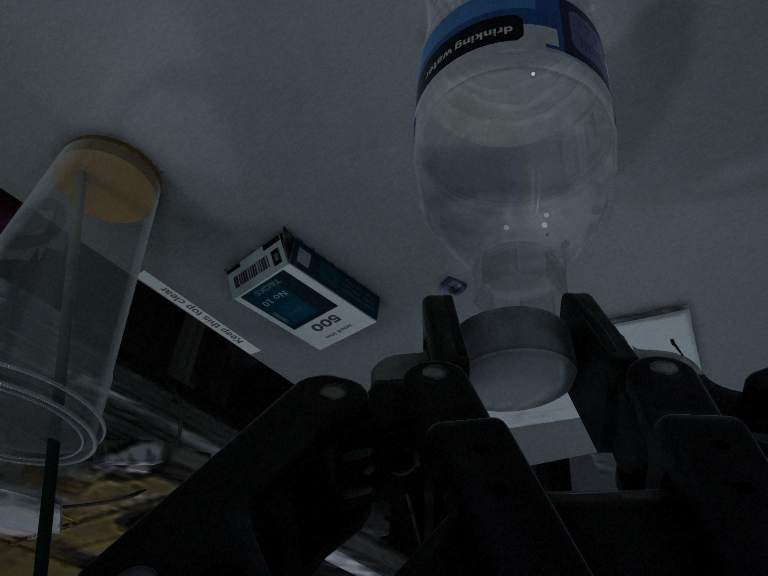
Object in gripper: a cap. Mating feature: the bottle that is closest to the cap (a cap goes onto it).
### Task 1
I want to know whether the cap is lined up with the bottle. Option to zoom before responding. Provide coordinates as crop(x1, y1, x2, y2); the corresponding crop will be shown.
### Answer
crop(370, 180, 610, 420)
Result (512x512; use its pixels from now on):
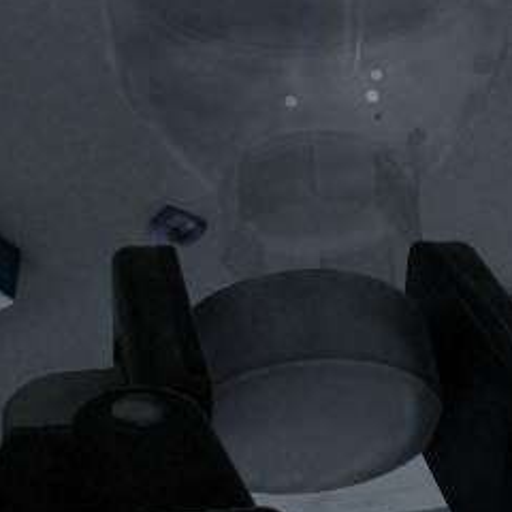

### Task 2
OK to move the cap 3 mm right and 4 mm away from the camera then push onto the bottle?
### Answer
No. Swing the cap's tail end 6° left, pivoting on its leading end. Then make that move, and guide it straight on.
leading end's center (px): (293, 341)
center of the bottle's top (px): (319, 253)
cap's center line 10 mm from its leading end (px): (305, 418)
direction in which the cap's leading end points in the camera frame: [-0.02, -0.79, 0.61]
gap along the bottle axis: 16 mm
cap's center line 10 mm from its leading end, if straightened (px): (295, 418)
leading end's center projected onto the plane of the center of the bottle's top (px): (290, 232)
